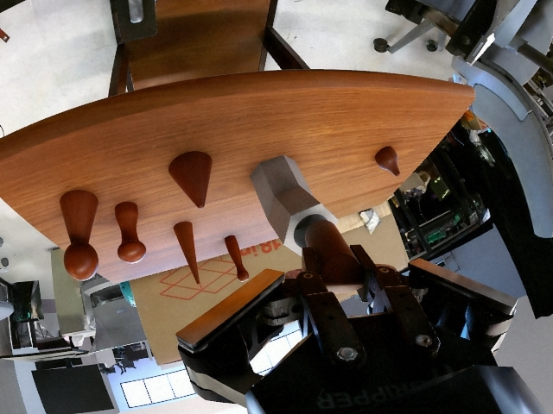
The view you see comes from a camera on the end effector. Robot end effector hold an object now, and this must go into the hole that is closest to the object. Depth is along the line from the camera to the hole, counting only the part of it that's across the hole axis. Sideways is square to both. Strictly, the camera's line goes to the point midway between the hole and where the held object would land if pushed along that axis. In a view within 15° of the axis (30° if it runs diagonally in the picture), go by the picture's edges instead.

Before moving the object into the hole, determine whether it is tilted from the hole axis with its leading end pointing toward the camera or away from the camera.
away
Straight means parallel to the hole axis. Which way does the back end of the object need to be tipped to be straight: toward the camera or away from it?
The back end needs to be tipped away from the camera.
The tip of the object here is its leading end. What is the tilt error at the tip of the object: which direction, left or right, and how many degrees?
Right, 7.5°
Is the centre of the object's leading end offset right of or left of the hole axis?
right
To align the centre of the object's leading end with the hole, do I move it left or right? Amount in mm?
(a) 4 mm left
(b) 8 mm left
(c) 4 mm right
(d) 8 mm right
a
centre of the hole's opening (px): [311, 231]
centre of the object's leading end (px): [321, 235]
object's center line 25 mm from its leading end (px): [327, 248]
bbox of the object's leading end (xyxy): [304, 219, 338, 251]
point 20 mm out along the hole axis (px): [322, 244]
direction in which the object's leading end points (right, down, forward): [0.01, -0.25, 0.97]
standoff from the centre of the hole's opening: 11 mm
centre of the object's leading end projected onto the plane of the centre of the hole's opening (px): [315, 229]
